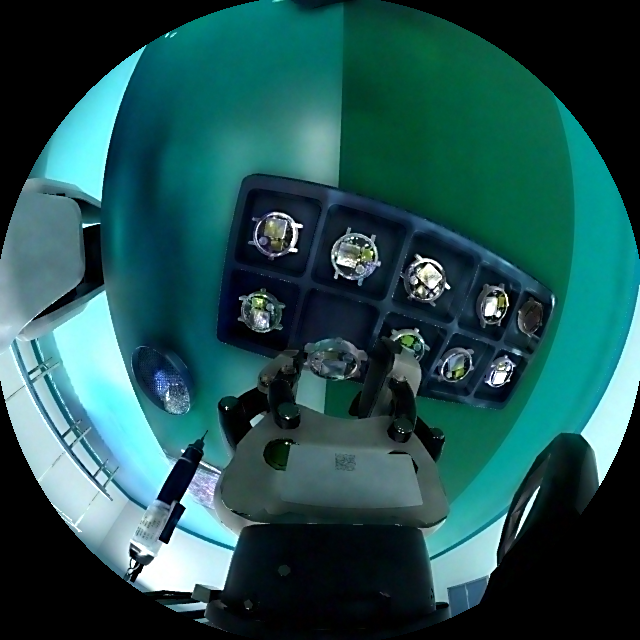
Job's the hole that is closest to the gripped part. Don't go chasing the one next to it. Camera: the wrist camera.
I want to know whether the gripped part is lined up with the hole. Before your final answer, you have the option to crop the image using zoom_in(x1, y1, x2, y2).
zoom_in(290, 260, 430, 400)
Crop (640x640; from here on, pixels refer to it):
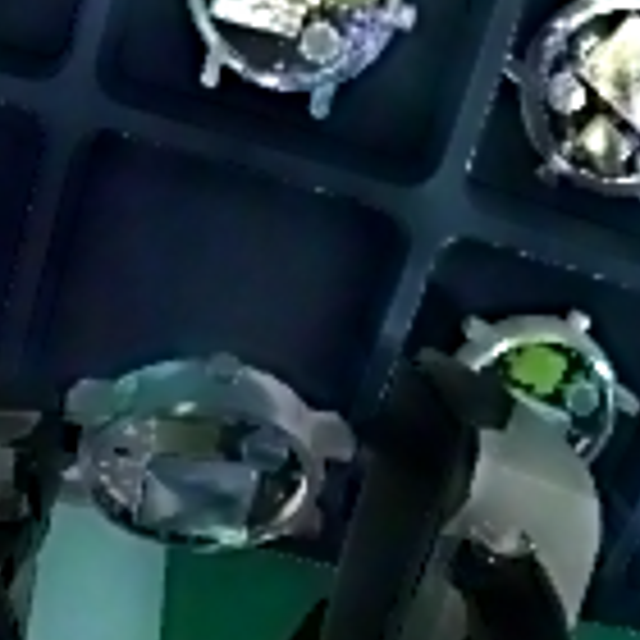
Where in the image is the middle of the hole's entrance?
[203, 332]
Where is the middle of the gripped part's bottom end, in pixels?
[202, 435]
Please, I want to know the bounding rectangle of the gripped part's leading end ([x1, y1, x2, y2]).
[87, 353, 318, 505]
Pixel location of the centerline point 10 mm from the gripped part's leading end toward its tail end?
[199, 486]
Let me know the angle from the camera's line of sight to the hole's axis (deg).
23°
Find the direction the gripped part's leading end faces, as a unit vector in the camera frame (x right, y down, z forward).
[0.09, -0.64, 0.76]
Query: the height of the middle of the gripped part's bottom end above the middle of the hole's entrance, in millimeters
32 mm
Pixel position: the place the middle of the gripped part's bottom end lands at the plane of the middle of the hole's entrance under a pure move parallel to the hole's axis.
[209, 352]
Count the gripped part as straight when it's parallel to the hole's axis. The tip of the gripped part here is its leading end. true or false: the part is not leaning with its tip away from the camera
true
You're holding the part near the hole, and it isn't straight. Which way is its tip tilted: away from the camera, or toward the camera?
toward
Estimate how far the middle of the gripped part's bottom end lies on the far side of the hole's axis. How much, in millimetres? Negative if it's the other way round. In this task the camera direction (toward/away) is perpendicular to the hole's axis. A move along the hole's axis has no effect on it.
4
